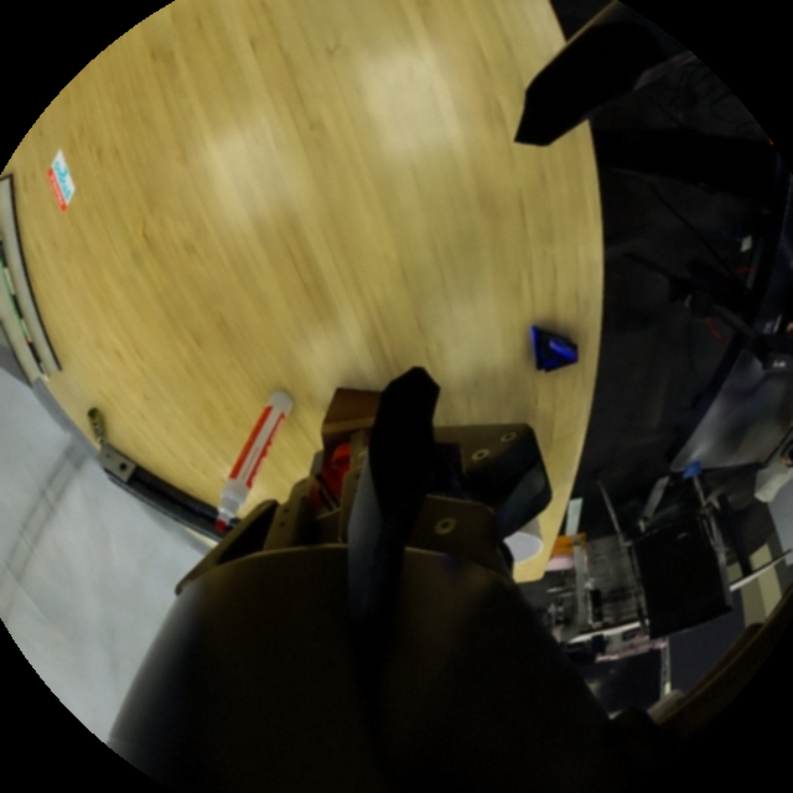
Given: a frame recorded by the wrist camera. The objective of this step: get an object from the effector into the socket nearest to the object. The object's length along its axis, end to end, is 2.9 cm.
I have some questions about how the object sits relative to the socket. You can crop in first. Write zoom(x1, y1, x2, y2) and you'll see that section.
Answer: zoom(270, 380, 400, 510)
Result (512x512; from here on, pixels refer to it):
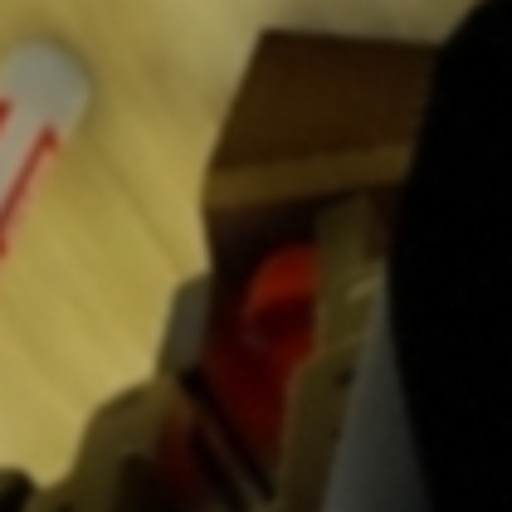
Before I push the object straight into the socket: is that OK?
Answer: Not yet. Swing the object's tail end 3° to the right, pivoting on its leading end. Then guide it straight in.
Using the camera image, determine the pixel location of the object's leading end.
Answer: [306, 294]
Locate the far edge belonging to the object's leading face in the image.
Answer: [314, 343]
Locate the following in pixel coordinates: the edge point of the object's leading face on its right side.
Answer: [359, 287]
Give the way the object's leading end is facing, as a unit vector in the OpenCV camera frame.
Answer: [-0.15, -0.19, 0.97]
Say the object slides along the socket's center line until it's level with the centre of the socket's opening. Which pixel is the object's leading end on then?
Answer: [305, 291]
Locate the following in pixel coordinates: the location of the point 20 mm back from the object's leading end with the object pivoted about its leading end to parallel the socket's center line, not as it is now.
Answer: [314, 349]
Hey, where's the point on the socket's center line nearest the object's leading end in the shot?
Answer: [308, 294]
